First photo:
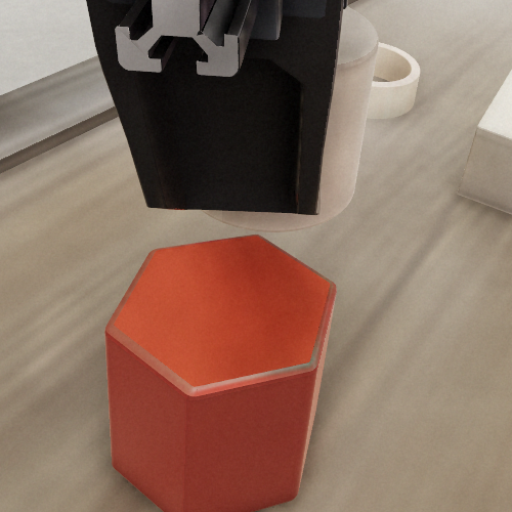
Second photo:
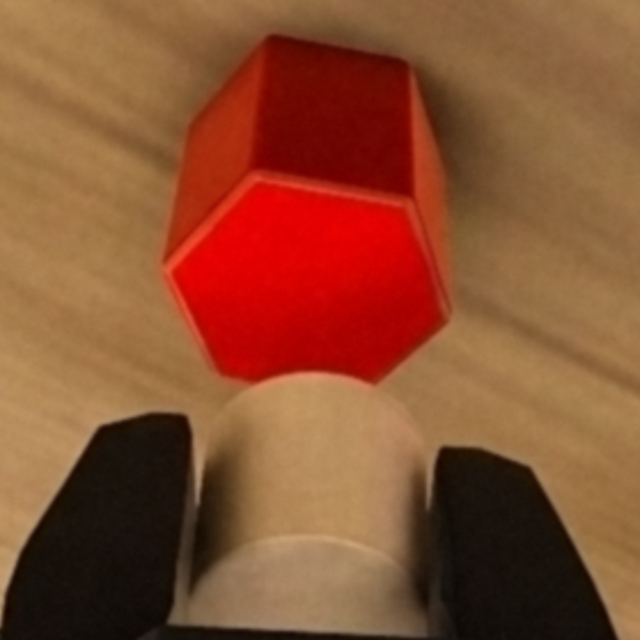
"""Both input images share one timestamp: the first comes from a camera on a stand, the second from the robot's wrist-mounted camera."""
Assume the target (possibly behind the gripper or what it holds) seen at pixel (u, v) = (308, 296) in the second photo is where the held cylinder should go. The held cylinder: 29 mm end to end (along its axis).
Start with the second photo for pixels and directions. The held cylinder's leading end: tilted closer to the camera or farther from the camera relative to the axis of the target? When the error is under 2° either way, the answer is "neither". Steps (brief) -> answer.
Leading end at (316, 453)
20 mm back along its center line: (310, 566)
If it were straight, that would be at (309, 567)
The difference has a component of 1.4 px closer to the camera
At about 5.49 px/mm, that's 1.4 / 5.49 = 0.3 mm
Its tail end leans asin(0.3 / 20) = 1° that way, so its leading end points farther from the camera
Answer: neither

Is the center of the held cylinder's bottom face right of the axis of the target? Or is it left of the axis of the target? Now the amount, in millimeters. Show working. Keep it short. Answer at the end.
Leading end at (316, 453), target at (308, 296)
Gap along the axis ≈ 26.8 mm
Pushed straight on, it lands at (323, 325)
Its miss has a component of 16.8 px right
Scale that way ≈ 6.98 px/mm
Offset = 16.8 / 6.98 = 2.4 mm
Answer: 2.4 mm right

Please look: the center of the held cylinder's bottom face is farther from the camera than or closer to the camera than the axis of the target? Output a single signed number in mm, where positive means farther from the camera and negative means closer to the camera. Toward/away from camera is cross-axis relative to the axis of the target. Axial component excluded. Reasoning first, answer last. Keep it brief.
The second photo: leading end at (316, 453), target at (308, 296)
The first photo: leading end at (270, 180), target at (228, 301)
Let g be the gap along the axis, d the offset away from the second photo's camera, and s the offset to the right in the second photo
s ≈ 2.4 mm
In the second photo it looks 20.2 mm out along the axis: 0.6 g + 0.8 d - 0.01 s = 20.2
In the first photo it looks 20.3 mm out along the axis: 0.71 g - 0.07 d + 0.7 s = 20.3
Solving: g = 26.7 mm, d = 5.2 mm
Answer: +5.2
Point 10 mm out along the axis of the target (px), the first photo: (232, 261)
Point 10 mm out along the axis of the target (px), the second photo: (305, 341)
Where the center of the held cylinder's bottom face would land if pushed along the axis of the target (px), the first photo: (258, 295)
